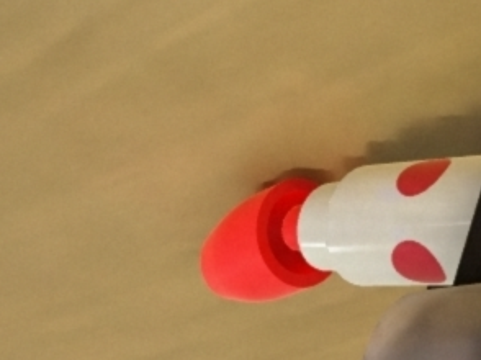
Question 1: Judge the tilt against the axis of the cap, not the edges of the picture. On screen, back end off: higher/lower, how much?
Lower, 14°
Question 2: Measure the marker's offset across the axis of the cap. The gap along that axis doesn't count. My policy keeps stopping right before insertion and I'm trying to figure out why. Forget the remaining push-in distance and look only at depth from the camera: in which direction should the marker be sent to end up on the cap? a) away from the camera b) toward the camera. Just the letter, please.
a
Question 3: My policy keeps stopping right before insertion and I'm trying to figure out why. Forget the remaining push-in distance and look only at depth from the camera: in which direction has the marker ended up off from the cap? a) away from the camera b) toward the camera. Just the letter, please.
b
